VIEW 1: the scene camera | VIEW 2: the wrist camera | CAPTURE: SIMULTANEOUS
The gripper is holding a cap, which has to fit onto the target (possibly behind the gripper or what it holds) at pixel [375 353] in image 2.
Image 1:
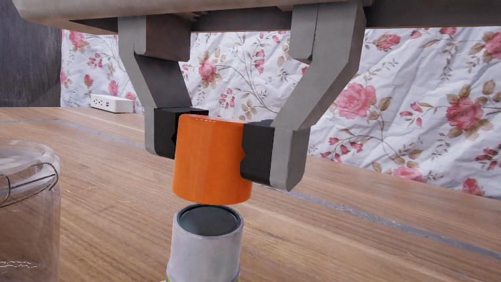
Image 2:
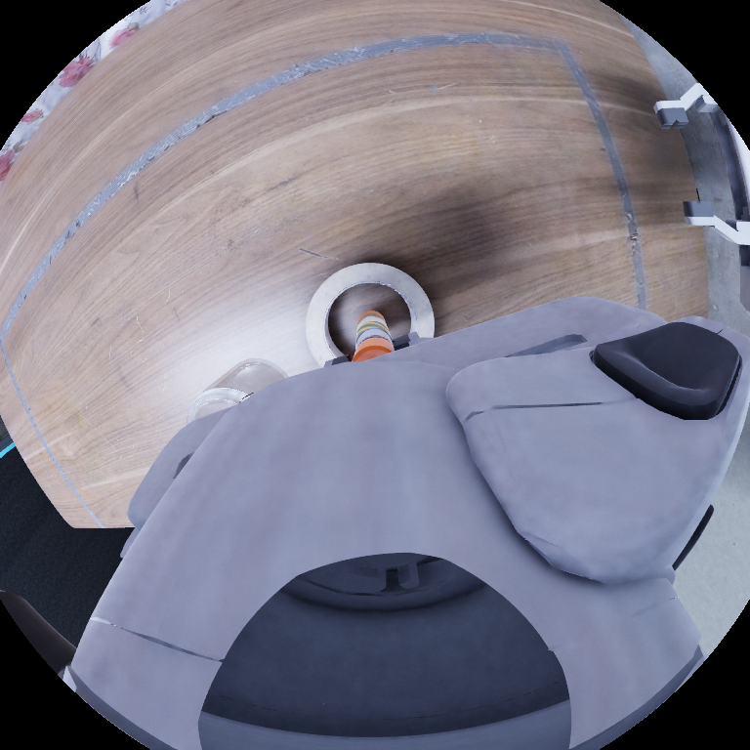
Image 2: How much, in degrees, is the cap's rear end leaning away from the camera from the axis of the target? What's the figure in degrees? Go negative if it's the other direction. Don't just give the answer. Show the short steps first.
If it were straight, the cap would be seen about 18° from end-on
It's seen about 14° from end-on
Its rear end leans 18 - 14 = 4° closer to the camera, so its leading end points farther from the camera
So: -4
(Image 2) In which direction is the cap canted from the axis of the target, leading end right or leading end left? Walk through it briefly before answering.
Leading end at [376, 358]
10 mm back along its center line: [375, 363]
If it were straight, that would be at [376, 364]
The difference has a component of 1.0 px left
At about 1.74 px/mm, that's 1.0 / 1.74 = 0.6 mm
Its rear end leans asin(0.6 / 10) = 3° that way, so its leading end points right
So: Right
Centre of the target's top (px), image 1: [209, 217]
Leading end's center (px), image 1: [212, 190]
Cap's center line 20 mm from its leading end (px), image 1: [219, 131]
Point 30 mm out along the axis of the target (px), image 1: [218, 133]
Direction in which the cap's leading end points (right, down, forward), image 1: [-0.13, 0.98, 0.12]
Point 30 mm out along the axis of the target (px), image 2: [377, 369]
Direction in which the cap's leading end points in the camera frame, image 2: [0.03, -0.30, 0.95]
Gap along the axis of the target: 10.4 mm
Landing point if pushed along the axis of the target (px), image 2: [375, 353]
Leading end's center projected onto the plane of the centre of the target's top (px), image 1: [209, 217]
